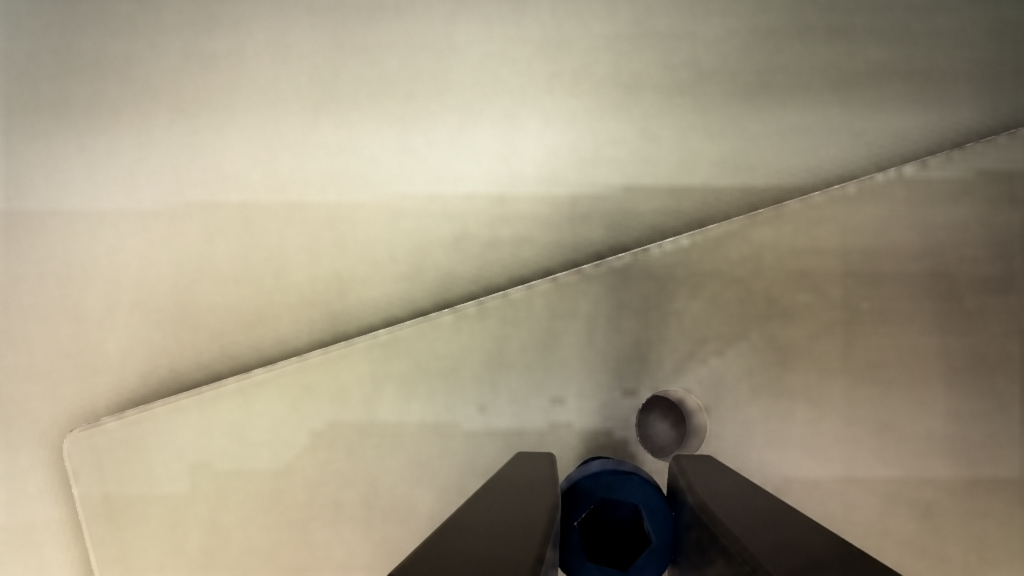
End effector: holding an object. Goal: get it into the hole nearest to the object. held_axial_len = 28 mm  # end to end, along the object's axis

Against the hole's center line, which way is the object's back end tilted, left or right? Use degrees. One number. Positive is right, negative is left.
-3
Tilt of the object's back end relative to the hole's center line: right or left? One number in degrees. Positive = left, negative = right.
3
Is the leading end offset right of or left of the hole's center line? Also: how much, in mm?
Left, 9.3 mm
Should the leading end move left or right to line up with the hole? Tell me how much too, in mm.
Right, 9.3 mm
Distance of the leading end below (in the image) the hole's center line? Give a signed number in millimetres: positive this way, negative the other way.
7.8
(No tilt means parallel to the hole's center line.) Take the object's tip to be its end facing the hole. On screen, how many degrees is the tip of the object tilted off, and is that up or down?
6°, up
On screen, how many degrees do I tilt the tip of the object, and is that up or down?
6°, down
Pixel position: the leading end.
(600, 488)
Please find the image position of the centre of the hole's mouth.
(671, 425)
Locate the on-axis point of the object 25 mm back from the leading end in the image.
(611, 527)
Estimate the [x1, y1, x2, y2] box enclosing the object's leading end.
[568, 455, 633, 520]
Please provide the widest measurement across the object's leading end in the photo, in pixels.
66 px
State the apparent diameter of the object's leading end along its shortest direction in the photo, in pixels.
64 px
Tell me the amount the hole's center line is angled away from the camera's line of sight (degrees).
10°
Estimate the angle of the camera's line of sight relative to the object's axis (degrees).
9°
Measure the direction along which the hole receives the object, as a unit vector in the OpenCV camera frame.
[-0.02, 0.14, 0.99]
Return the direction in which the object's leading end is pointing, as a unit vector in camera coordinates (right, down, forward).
[0.04, 0.03, 1.00]
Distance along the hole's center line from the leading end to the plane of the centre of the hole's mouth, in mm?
Hard to tell when looking along the axis: probably 0 to 12 mm. A side view would settle it.
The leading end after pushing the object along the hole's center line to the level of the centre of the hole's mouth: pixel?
(599, 487)
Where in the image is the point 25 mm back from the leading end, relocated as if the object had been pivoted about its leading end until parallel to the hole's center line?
(626, 499)
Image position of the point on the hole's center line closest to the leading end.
(673, 425)
